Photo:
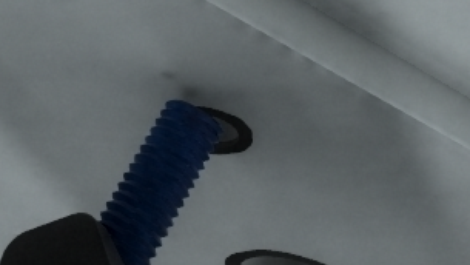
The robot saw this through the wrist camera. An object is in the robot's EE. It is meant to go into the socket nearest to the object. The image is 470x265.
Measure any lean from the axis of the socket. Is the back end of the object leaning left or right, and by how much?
Left, 16.9°
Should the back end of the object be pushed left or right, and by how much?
Right, 16.9°
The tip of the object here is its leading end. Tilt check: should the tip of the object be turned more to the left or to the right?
left
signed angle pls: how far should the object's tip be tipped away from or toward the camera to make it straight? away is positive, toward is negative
+13.0°
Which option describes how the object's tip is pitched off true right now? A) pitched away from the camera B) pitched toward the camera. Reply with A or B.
B
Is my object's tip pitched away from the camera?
No.
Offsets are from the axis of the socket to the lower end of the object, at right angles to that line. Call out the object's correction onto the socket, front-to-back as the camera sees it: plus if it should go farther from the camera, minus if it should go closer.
+9.7 mm
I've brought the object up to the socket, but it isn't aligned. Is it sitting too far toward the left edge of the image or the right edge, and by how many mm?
The left edge, 1.9 mm
